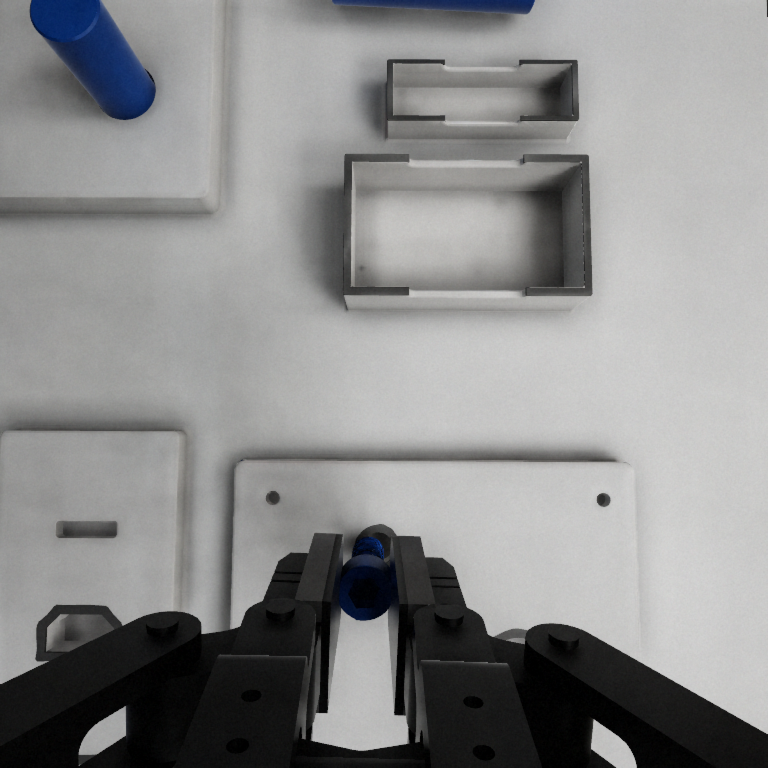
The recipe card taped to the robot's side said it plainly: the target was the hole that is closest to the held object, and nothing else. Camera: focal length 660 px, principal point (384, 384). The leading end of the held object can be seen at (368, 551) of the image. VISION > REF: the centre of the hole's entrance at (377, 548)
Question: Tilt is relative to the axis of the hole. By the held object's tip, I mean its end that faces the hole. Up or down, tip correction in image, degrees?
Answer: Down 10.8°
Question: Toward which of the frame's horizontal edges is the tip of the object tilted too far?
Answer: Toward the top edge
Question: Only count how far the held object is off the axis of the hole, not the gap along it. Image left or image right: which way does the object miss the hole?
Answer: Image left
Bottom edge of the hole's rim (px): (377, 565)
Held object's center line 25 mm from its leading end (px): (365, 588)
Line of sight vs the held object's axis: 19.2°
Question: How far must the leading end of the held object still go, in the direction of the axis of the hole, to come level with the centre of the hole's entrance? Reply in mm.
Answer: Can't tell exactly from nearly end-on: probably 0 to 15 mm. A side view would help.
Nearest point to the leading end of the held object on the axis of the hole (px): (377, 550)
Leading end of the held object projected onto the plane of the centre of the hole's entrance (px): (368, 549)
